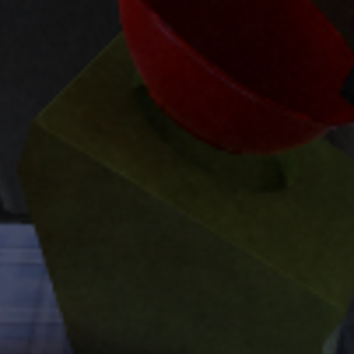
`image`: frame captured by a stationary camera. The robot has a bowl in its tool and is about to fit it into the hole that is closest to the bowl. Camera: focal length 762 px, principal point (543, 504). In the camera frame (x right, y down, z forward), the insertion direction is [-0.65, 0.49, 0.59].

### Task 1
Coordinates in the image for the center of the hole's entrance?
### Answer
(220, 127)
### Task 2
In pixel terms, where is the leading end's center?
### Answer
(207, 107)
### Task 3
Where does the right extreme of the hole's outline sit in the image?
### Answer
(296, 176)
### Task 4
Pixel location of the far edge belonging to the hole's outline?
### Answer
(238, 91)
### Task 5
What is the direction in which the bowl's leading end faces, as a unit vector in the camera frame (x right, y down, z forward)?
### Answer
[-0.66, 0.49, 0.58]
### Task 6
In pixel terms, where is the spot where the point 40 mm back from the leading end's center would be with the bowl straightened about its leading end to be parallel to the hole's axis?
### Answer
(243, 32)
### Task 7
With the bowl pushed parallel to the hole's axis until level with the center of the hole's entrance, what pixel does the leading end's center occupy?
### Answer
(195, 131)
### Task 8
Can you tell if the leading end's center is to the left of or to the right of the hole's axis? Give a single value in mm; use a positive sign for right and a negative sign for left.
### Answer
-8.3
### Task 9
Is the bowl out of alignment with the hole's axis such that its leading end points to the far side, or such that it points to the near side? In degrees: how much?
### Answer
0°
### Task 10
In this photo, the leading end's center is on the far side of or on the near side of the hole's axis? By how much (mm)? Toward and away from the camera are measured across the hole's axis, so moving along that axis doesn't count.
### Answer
Hard to tell from this view: somewhere between 23.0 mm to the near side and 9.0 mm to the near side. I'd look again from closer, or from another side.
